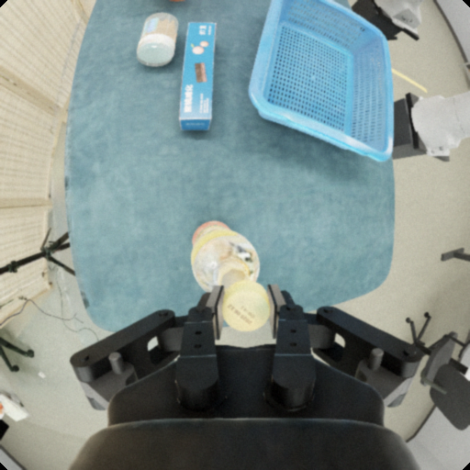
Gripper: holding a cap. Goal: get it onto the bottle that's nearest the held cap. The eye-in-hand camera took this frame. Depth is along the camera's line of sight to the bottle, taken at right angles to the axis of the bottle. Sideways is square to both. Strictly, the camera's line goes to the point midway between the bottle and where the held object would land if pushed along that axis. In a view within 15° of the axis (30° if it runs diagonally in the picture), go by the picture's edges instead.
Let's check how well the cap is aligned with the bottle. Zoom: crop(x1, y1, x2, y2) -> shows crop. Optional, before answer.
crop(200, 240, 300, 340)
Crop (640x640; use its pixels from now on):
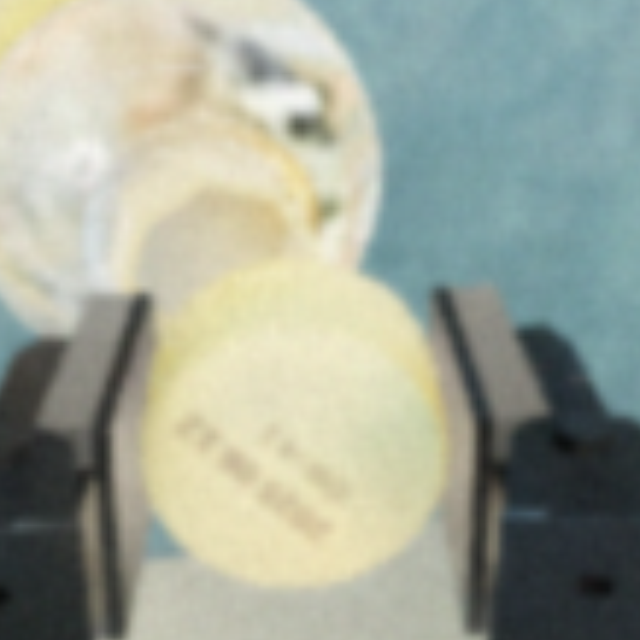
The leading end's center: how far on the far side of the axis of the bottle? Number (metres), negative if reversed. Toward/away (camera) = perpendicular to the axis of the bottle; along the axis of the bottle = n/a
0.006
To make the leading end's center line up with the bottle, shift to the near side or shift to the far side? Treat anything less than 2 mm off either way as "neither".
Near side
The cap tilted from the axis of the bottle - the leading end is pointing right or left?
Right
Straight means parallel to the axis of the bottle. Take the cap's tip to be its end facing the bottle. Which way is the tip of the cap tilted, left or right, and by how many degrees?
Right, 12 degrees
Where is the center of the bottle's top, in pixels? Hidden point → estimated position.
x=222, y=274
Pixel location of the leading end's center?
x=293, y=392
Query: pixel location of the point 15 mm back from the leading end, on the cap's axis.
x=294, y=457
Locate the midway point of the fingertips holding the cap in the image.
x=293, y=397
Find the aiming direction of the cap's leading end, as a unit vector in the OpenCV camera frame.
[0.04, -0.15, 0.99]
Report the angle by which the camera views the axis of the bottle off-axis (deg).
22°
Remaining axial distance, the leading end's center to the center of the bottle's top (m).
0.025 m
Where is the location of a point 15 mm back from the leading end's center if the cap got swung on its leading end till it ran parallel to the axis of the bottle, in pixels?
x=327, y=454
